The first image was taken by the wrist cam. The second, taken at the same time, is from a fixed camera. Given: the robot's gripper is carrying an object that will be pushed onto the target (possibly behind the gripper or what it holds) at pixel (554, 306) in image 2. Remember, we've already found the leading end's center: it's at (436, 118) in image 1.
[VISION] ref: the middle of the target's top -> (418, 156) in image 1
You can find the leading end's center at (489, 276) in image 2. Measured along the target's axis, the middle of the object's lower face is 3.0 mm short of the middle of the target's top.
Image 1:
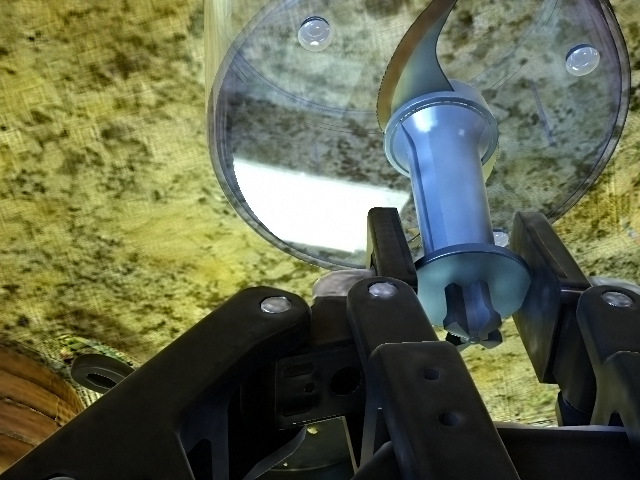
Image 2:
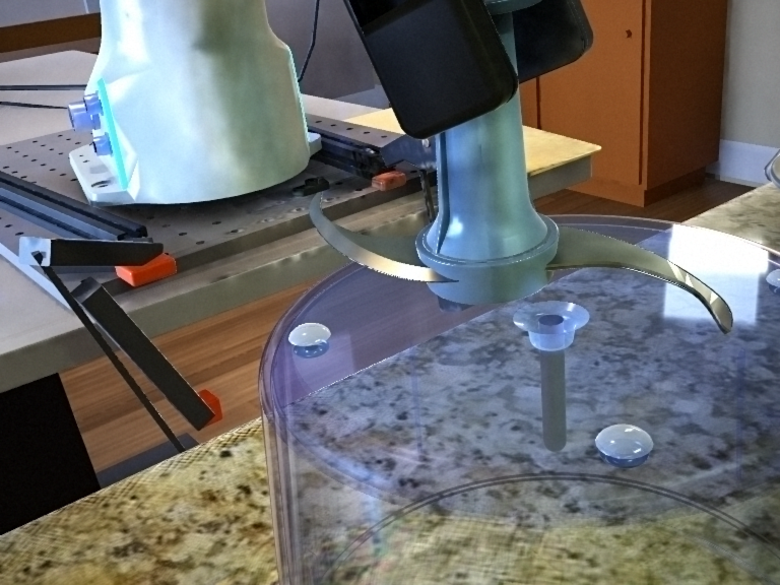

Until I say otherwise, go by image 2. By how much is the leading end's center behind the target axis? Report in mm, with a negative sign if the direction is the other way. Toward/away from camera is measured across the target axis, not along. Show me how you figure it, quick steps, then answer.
Image 2: leading end at (489, 276), target at (554, 306)
Image 1: leading end at (436, 118), target at (418, 156)
Let g be the gap along the axis, d the offset away from image 2's camera, and s the offset to the right in image 2
s ≈ -12.7 mm
In image 2 it looks 6.5 mm out along the axis: 0.9 g + 0.43 d + 0.02 s = 6.5
In image 1 it looks 6.6 mm across the axis (right is positive): 0.98 d + 0.2 s = 6.6
Solving: g = 3.0 mm, d = 9.3 mm
Answer: 9.3
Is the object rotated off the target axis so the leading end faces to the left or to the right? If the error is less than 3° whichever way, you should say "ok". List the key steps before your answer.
Leading end at (489, 276)
30 mm back along its center line: (479, 136)
If it were straight, that would be at (481, 133)
The difference has a component of 2.2 px to the left
At about 5.24 px/mm, that's 2.2 / 5.24 = 0.4 mm
Its rear end leans asin(0.4 / 30) = 1° that way, so its leading end points to the right
Answer: ok
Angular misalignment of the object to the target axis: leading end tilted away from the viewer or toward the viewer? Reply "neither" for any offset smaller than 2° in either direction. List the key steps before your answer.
If it were straight, the object would be seen about 66° from end-on
It's seen about 63° from end-on
Its rear end leans 66 - 63 = 3° toward the viewer, so its leading end points away from the viewer
Answer: Away
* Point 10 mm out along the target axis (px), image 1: (424, 180)
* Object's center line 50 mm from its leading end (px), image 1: (461, 267)
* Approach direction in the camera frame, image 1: [-0.05, -0.74, 0.67]
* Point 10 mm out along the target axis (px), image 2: (553, 259)
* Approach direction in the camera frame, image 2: [0.09, 0.91, 0.41]
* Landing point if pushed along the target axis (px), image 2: (490, 289)
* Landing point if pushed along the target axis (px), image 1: (435, 111)
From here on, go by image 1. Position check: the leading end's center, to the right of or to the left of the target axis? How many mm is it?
Right, 7.0 mm
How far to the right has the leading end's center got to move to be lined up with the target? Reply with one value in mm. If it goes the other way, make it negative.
-7.0
